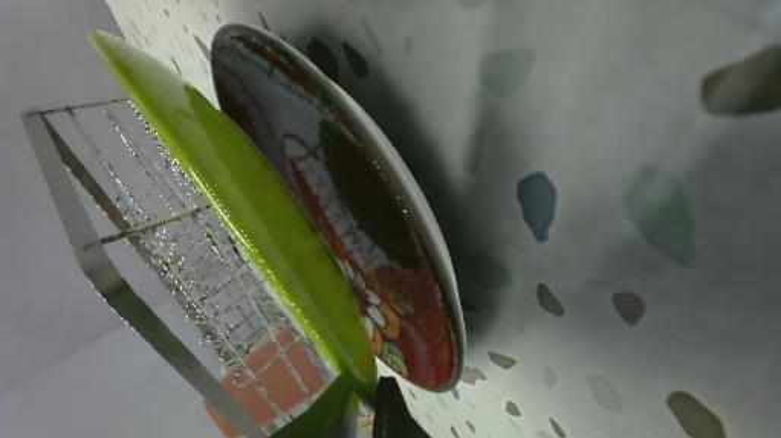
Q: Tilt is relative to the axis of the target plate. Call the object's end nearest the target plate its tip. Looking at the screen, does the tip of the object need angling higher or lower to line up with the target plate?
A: Lower
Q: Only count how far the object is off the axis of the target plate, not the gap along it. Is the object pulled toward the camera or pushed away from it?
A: pulled
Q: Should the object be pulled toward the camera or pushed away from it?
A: pushed
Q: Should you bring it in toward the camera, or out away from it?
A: Out away from it
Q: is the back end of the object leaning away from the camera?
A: yes
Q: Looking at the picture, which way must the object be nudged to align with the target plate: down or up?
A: Down
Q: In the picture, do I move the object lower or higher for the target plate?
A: Move it lower in the picture.
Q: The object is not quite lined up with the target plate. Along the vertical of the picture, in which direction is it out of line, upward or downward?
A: Upward
